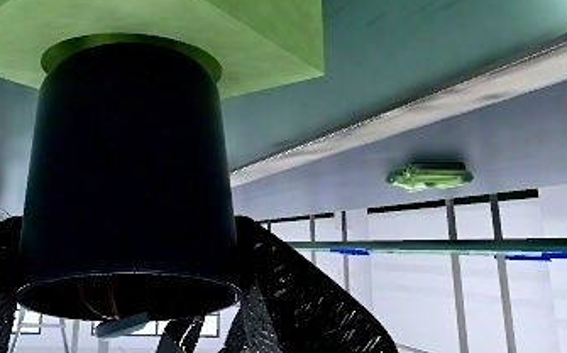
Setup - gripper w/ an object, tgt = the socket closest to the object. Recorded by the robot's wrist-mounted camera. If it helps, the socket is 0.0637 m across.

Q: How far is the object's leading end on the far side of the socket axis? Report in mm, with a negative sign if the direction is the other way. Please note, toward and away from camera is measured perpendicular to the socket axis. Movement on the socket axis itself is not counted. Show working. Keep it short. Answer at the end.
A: Leading end at (129, 100), socket at (131, 73)
Gap along the axis ≈ 10.2 mm
Pushed straight in, it lands at (131, 73)
Its miss has a component of 0.7 px farther from the camera
Scale that way ≈ 1.01 px/mm
Offset = 0.7 / 1.01 = 0.7 mm
So: 0.7

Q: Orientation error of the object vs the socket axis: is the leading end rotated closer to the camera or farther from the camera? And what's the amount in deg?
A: farther, 18°

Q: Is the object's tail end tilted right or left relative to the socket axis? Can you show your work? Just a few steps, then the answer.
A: Leading end at (129, 100)
50 mm back along its center line: (129, 237)
If it were straight, that would be at (121, 245)
The difference has a component of 7.4 px right
At about 3.2 px/mm, that's 7.4 / 3.2 = 2.3 mm
Its tail end leans asin(2.3 / 50) = 3° that way, so its leading end points left
So: right

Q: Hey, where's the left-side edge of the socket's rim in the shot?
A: (41, 67)
